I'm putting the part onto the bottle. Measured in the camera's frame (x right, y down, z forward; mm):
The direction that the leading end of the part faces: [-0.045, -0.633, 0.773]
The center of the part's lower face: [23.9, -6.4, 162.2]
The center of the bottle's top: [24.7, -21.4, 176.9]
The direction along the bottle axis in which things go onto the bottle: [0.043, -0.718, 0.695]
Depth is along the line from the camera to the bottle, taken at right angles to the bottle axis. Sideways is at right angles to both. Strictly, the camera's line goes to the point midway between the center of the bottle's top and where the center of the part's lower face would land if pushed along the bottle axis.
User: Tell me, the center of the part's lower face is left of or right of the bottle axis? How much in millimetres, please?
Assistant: right, 0.1 mm
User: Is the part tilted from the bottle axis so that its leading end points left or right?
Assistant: left
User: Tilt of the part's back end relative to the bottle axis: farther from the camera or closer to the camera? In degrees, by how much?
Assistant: closer, 6°
